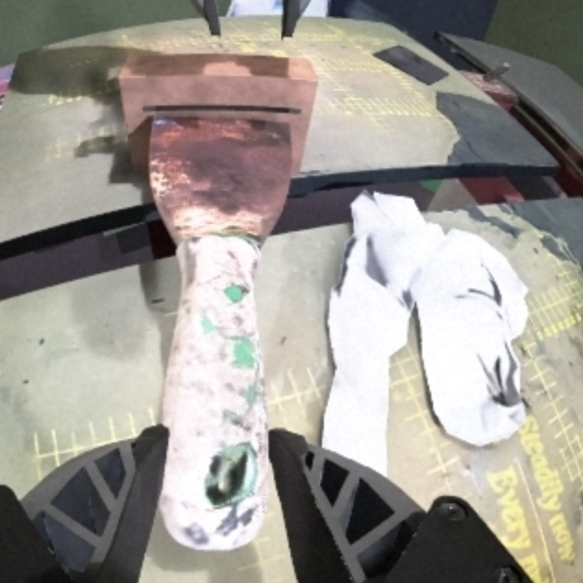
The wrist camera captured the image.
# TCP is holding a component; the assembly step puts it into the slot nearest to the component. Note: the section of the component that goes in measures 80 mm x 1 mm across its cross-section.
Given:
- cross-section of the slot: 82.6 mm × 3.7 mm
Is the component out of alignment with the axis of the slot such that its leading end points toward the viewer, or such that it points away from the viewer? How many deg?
1° away
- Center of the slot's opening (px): (222, 107)
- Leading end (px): (221, 118)
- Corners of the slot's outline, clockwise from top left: (154, 106), (289, 108), (288, 113), (155, 111)
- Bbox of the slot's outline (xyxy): [154, 106, 289, 113]
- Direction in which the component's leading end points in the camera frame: [0.00, -0.87, 0.49]
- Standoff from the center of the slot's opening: 13 mm
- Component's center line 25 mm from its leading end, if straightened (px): (222, 140)
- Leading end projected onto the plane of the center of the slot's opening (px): (221, 107)
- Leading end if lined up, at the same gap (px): (222, 117)
